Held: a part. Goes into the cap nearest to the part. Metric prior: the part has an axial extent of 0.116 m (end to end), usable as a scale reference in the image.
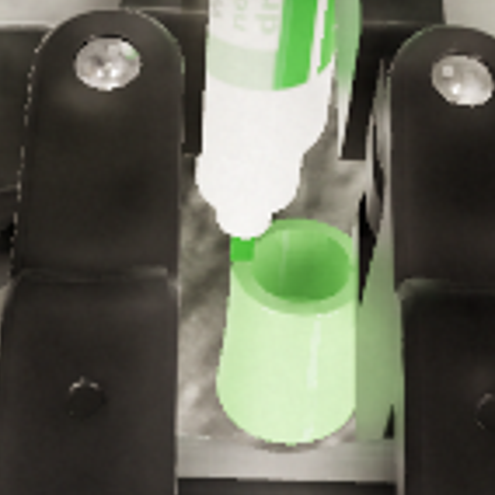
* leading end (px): [241, 251]
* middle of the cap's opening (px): [300, 264]
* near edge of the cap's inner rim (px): [297, 302]
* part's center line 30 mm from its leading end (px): [257, 73]
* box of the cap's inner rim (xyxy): [249, 228, 351, 302]
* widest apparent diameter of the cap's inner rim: 102 px
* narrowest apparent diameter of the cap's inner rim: 73 px
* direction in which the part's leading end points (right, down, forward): [-0.10, 0.80, 0.59]
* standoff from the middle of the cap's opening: 1.5 mm
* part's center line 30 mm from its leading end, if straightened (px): [256, 59]
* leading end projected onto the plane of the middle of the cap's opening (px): [240, 260]

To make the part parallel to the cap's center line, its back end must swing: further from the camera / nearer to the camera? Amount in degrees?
further, 5°

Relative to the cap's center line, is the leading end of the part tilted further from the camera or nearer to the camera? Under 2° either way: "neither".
further
